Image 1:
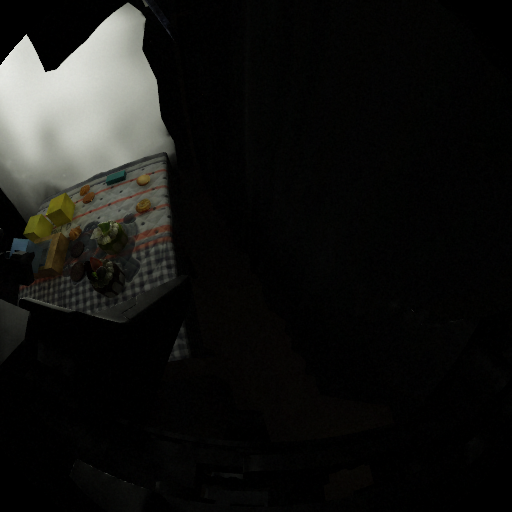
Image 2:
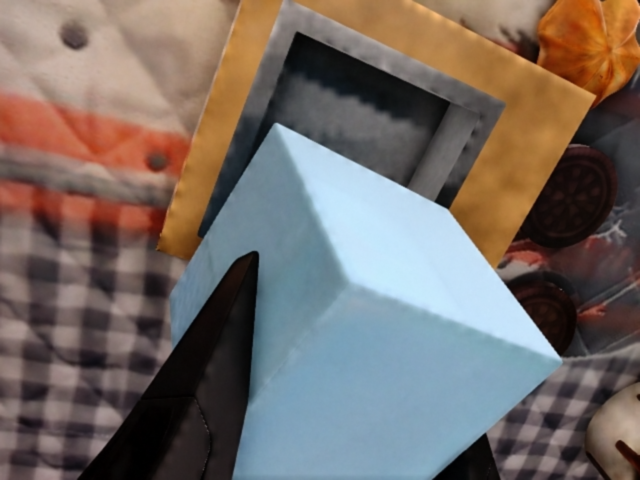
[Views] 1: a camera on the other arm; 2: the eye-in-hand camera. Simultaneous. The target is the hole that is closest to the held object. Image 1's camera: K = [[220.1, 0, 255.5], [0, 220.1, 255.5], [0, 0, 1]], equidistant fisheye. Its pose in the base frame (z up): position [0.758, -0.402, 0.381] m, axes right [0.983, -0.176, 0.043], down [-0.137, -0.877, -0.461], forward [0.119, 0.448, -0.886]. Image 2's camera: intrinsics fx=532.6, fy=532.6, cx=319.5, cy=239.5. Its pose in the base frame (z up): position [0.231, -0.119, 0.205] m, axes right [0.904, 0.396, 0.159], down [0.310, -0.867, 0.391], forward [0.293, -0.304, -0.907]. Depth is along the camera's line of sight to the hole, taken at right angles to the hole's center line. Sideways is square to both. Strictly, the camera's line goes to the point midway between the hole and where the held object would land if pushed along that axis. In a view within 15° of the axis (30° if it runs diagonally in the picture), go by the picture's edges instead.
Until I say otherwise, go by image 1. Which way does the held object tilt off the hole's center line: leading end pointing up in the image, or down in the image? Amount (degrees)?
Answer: 5 degrees up
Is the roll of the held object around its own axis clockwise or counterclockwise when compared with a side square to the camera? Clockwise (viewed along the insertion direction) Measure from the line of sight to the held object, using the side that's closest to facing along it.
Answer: Counterclockwise
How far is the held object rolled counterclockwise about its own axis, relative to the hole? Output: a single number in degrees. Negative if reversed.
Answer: -8
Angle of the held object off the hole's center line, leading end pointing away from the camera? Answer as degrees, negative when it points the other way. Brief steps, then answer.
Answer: If it were straight, the held object would be seen about 59° from end-on
It's seen about 45° from end-on
Its rear end leans 59 - 45 = 14° closer to the camera, so its leading end points farther from the camera
=> 14
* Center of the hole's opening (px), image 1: (39, 253)
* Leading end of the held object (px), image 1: (32, 260)
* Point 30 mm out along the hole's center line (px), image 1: (32, 247)
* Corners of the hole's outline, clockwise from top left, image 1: (36, 245), (50, 241), (44, 263), (30, 266)
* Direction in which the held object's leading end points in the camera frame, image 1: [-0.25, 0.31, 0.92]
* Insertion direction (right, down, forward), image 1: [-0.04, 0.46, 0.89]
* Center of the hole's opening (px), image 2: (350, 169)
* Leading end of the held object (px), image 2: (310, 250)
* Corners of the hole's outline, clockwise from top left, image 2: (297, 28), (480, 114), (393, 282), (221, 224)
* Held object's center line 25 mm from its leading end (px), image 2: (333, 309)
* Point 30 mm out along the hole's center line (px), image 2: (375, 201)
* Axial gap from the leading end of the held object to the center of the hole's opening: 15.2 mm
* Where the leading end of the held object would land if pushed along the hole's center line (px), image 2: (303, 231)
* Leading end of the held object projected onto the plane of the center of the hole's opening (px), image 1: (36, 262)
